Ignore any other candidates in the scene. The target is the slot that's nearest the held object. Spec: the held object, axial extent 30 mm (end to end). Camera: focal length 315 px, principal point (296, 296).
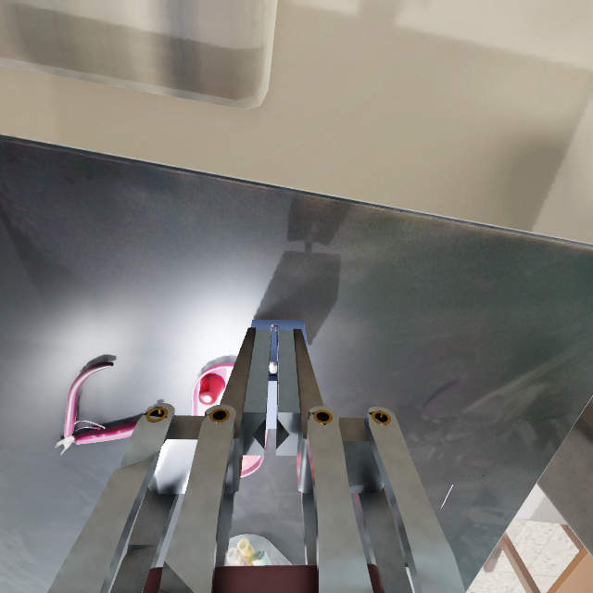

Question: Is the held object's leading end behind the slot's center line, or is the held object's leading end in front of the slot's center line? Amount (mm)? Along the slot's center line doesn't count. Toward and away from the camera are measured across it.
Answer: in front, 1.6 mm
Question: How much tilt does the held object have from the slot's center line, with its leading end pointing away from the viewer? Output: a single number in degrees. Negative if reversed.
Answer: -2
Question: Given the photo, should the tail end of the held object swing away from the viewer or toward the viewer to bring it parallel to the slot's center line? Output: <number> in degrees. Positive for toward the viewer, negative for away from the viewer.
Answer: +2
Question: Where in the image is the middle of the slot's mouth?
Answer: (273, 375)
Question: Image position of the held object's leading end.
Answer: (273, 373)
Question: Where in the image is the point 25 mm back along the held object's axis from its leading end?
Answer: (274, 332)
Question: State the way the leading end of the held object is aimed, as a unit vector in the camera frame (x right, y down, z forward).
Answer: [-0.04, 0.94, 0.35]
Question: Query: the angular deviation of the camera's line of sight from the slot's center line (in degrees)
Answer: 54°
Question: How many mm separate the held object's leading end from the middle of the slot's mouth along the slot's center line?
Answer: 2.5 mm
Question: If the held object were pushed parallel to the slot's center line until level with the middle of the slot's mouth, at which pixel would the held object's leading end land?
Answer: (273, 377)
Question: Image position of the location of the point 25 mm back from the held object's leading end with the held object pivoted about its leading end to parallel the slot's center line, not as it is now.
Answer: (273, 332)
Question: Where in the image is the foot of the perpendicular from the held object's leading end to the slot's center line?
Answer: (273, 371)
